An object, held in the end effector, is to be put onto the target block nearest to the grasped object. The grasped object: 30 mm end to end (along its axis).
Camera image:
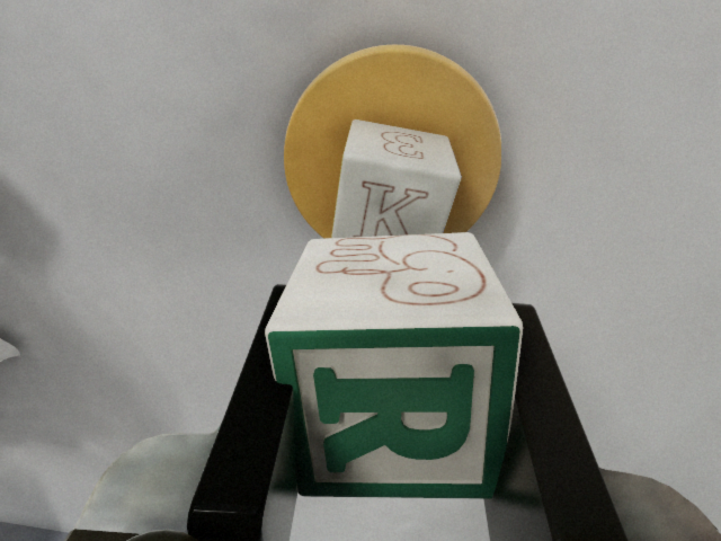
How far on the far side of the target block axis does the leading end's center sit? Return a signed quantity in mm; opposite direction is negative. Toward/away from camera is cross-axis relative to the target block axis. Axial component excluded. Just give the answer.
0
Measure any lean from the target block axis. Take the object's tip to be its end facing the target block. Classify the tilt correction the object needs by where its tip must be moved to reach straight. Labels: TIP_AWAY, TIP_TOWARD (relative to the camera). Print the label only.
TIP_TOWARD
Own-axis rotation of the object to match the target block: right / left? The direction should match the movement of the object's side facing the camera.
Right
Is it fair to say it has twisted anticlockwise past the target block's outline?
Yes
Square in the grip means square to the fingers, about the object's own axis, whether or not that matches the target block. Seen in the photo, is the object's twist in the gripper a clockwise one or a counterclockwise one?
It's a counterclockwise twist.
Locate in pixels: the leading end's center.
(392, 305)
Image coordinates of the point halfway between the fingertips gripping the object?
(396, 335)
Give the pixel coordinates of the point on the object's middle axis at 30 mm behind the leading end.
(394, 422)
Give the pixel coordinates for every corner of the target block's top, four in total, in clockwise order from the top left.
(342, 153), (463, 175), (431, 271), (328, 254)
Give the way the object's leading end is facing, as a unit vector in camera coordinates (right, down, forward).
[0.06, -0.43, 0.90]
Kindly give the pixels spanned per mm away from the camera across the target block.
3.3
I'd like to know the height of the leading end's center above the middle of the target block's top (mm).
35 mm
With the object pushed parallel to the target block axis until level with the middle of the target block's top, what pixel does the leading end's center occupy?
(392, 217)
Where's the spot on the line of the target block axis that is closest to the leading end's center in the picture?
(390, 306)
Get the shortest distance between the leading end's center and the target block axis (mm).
0 mm
